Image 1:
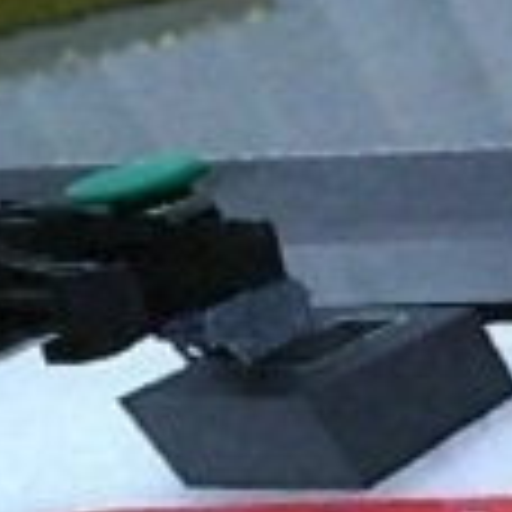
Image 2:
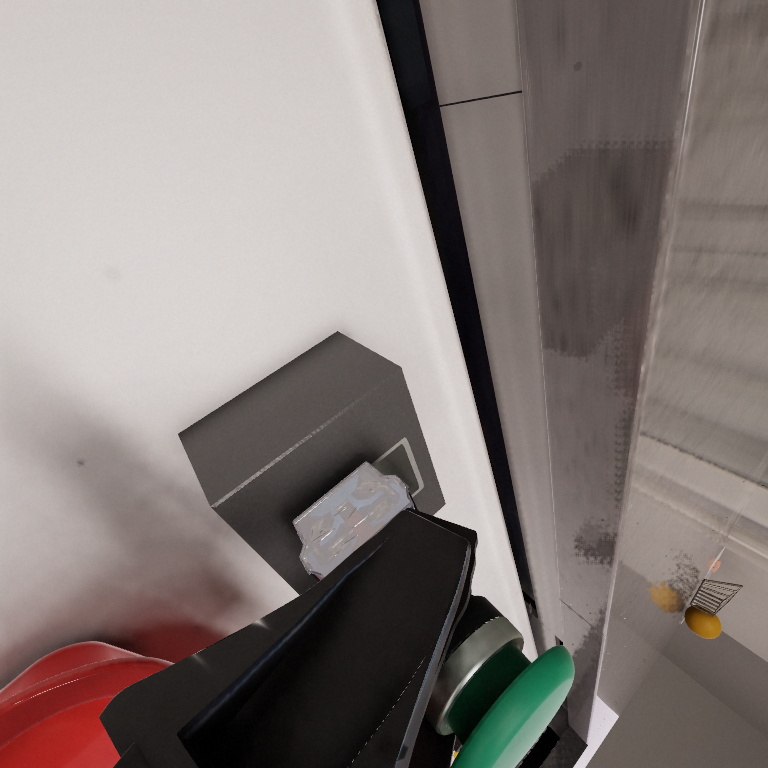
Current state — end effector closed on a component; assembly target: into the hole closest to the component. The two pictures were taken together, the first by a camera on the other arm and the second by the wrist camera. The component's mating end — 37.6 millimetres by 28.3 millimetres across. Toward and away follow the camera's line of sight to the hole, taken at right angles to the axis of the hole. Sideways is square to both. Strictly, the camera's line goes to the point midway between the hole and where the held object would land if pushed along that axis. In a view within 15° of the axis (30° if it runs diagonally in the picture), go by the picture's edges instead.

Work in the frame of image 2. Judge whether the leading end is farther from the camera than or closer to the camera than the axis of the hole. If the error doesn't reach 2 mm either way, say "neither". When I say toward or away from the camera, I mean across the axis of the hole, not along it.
closer

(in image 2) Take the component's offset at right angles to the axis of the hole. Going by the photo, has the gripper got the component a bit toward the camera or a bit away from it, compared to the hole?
A bit toward the camera, 15.0 mm.

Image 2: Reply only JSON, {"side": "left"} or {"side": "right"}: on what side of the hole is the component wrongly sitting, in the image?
{"side": "left"}

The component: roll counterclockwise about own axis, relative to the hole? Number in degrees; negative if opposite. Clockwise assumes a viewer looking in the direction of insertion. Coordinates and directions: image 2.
2

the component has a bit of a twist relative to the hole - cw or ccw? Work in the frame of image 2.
ccw

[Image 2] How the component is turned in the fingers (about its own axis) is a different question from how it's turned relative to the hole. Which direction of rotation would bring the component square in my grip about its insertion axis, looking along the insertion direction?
Clockwise

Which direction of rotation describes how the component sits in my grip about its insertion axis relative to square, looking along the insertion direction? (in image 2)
Counterclockwise
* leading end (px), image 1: (256, 343)
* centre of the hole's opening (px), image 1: (325, 341)
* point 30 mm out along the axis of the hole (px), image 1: (283, 277)
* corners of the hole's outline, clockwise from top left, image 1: (243, 366), (341, 318), (402, 317), (308, 366)
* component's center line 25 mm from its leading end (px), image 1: (216, 289)
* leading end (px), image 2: (345, 511)
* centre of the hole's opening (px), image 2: (374, 498)
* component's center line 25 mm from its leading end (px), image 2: (388, 564)
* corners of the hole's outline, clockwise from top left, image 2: (317, 511), (402, 442), (420, 487), (346, 552)
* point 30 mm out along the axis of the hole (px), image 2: (425, 551)
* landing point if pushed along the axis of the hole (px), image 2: (336, 500)
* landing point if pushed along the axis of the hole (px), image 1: (265, 357)
